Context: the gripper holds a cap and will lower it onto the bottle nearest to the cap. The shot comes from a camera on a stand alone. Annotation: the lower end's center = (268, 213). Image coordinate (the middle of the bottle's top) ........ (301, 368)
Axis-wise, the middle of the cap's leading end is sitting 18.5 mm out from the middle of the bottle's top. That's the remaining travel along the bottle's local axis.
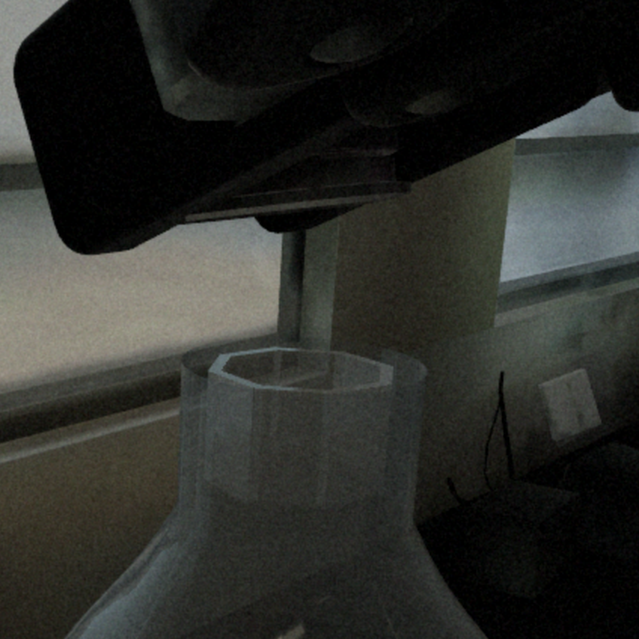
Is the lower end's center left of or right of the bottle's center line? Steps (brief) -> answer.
Lower end at (268, 213), bottle at (301, 368)
Gap along the axis ≈ 18.5 mm
Pushed straight on, it lands at (259, 392)
Its miss has a component of 40.5 px left
Scale that way ≈ 9.29 px/mm
Offset = 40.5 / 9.29 = 4.4 mm
Answer: left
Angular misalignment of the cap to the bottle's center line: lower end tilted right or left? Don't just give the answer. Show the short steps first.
Lower end at (268, 213)
10 mm back along its center line: (260, 111)
If it were straight, that would be at (274, 109)
The difference has a component of 13.9 px left
At about 10.35 px/mm, that's 13.9 / 10.35 = 1.3 mm
Its rear end leans asin(1.3 / 10) = 7° that way, so its lower end points right
Answer: right
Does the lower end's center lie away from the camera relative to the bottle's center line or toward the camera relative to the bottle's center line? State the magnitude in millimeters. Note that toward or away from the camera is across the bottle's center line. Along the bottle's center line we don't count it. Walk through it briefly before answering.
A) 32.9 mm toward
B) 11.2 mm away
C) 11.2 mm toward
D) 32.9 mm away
Lower end at (268, 213), bottle at (301, 368)
Gap along the axis ≈ 18.5 mm
Pushed straight on, it lands at (259, 392)
Its miss has a component of 25.7 px toward the camera
Scale that way ≈ 2.29 px/mm
Offset = 25.7 / 2.29 = 11.2 mm
Answer: C
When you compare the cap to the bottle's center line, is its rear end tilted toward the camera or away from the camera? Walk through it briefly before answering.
If it were straight, the cap would be seen about 84° from end-on
It's seen about 91° from end-on
Its rear end leans 91 - 84 = 7° away from the camera, so its lower end points toward the camera
Answer: away
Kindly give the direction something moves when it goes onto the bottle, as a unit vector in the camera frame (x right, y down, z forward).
[-0.01, 0.96, 0.29]
